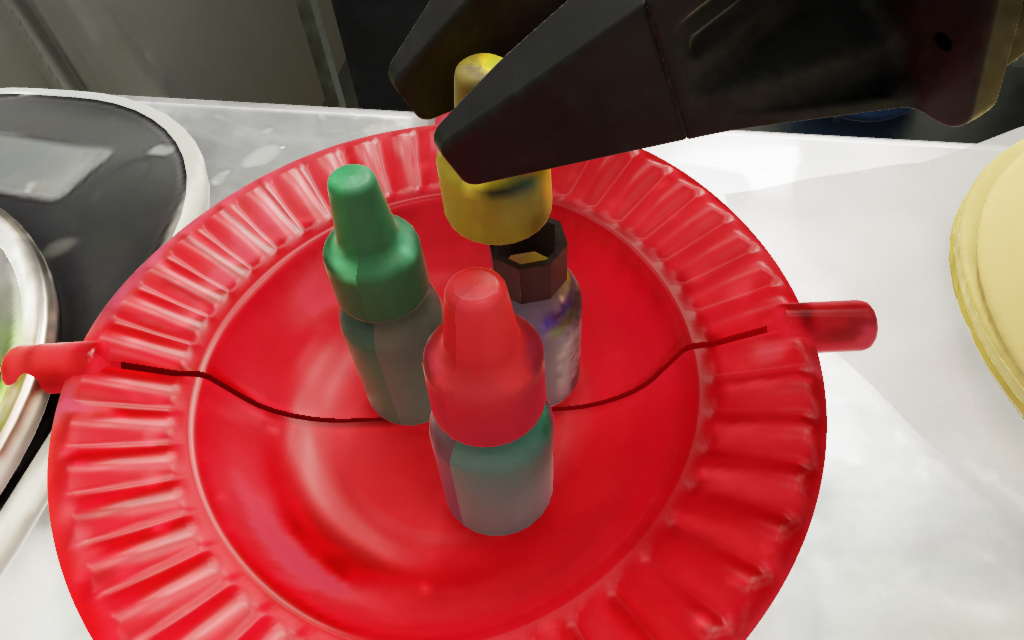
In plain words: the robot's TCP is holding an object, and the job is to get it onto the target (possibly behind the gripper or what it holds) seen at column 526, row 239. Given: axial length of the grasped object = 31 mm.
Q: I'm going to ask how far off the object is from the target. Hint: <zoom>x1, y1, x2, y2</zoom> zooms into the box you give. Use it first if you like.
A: <zoom>330, 40, 690, 400</zoom>
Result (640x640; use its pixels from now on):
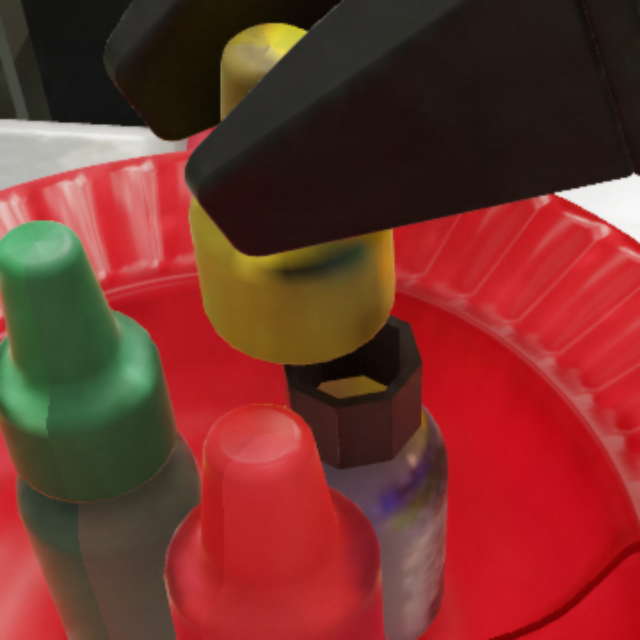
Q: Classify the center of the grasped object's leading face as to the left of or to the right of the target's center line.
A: left
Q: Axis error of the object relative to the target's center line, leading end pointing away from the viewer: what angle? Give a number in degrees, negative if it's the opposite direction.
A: 0
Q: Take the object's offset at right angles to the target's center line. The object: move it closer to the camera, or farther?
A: Farther
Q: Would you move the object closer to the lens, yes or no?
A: No
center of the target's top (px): (349, 353)
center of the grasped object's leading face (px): (299, 297)
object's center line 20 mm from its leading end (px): (284, 143)
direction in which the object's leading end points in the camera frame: [0.05, 0.60, 0.80]
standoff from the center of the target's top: 10.9 mm
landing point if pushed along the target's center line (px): (305, 366)
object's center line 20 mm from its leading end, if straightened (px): (285, 143)
